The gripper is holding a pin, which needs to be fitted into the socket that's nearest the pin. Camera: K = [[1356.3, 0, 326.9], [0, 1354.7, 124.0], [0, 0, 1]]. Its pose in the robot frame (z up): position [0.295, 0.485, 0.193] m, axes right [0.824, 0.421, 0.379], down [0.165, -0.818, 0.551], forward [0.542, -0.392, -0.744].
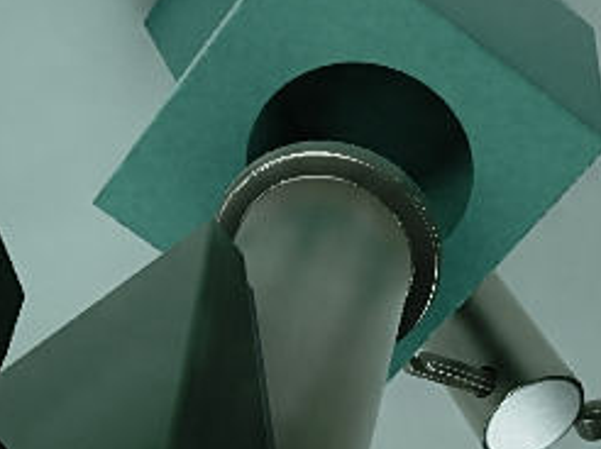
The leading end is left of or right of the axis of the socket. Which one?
Left
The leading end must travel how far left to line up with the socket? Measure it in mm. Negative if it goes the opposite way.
-1
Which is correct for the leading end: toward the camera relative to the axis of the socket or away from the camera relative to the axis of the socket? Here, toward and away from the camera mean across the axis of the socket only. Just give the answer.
Away
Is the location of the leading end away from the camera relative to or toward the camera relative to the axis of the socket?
Away
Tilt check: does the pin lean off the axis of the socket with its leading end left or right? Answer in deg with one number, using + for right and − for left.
2
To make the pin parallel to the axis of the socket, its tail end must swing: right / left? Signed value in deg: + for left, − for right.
-2
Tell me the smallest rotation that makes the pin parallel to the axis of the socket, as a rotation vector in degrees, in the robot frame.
[1, 2, 0]
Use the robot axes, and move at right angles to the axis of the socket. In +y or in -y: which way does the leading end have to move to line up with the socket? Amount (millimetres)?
3 mm +y
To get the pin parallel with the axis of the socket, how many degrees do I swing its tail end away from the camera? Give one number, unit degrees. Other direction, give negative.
1
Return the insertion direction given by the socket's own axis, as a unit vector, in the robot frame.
[0.55, 0.00, -0.83]
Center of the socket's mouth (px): (358, 170)
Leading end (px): (328, 246)
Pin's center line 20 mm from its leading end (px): (296, 332)
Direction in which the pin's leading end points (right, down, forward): [0.16, -0.35, 0.92]
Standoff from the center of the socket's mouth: 17 mm
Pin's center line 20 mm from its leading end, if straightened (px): (300, 337)
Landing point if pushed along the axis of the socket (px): (346, 185)
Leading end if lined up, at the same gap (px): (341, 229)
